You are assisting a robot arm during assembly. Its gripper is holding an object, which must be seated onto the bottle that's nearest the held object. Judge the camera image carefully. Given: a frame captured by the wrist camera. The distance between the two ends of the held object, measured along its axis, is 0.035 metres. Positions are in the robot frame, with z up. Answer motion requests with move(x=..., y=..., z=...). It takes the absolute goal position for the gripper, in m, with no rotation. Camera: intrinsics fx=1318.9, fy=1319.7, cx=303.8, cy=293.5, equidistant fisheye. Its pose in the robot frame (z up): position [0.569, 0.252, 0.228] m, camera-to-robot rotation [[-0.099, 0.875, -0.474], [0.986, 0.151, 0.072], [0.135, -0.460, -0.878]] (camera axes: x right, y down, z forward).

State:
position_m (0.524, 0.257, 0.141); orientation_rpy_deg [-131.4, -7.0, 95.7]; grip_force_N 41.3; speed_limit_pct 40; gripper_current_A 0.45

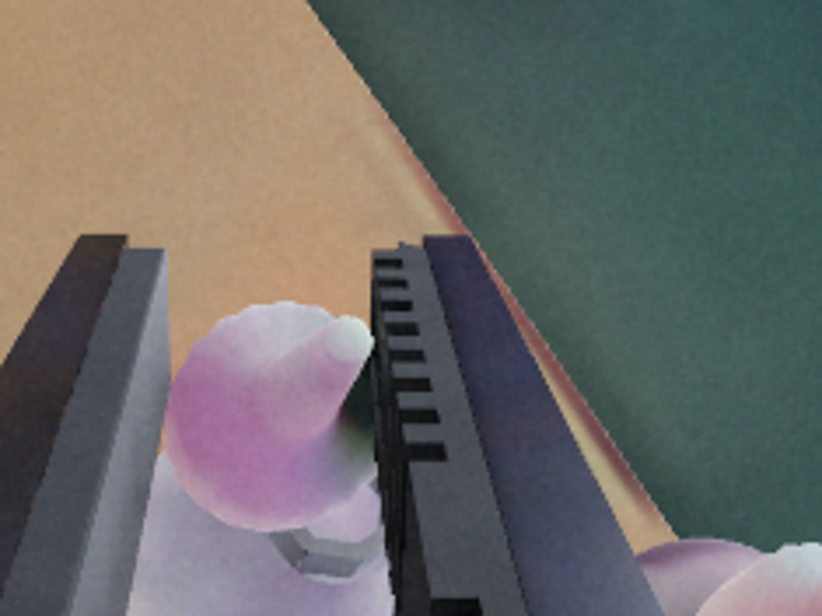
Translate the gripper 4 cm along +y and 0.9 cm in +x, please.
move(x=0.533, y=0.297, z=0.141)

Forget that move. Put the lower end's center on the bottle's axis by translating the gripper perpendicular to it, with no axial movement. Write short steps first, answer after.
Now at (0.524, 0.257, 0.141)
Move by (0.001, 0.008, 0.000)
x: 0.524 + 0.001 = 0.525
y: 0.257 + 0.008 = 0.265
z: 0.141 + 0.000 = 0.141
Answer: move(x=0.525, y=0.265, z=0.141)
